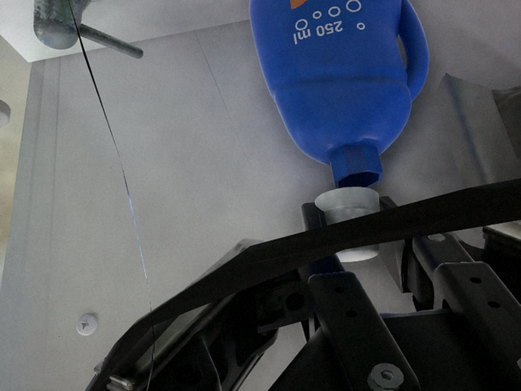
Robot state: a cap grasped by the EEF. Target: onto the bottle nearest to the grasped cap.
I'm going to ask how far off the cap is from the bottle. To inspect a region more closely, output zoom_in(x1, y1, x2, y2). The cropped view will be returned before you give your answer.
zoom_in(250, 140, 410, 300)
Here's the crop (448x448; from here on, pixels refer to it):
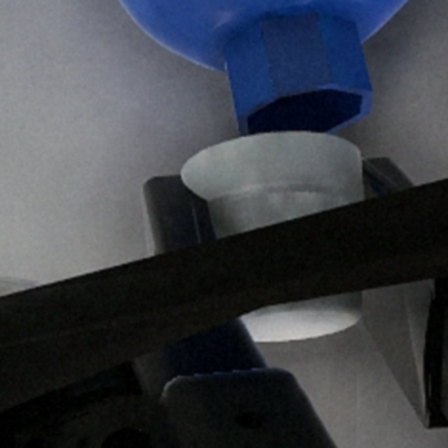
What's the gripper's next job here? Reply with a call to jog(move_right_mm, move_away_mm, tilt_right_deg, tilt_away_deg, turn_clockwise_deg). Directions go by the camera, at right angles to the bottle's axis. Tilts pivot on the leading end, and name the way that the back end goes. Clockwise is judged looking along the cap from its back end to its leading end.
jog(6.1, -1.4, 3, 0, 0)
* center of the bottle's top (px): (303, 115)
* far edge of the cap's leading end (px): (276, 191)
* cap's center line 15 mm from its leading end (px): (284, 265)
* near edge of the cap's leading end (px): (260, 130)
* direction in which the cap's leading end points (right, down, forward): [-0.06, -0.93, 0.37]
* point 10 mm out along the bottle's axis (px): (318, 180)
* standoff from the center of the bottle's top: 6 mm
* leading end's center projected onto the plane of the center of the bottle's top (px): (261, 127)
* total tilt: 3.1 deg
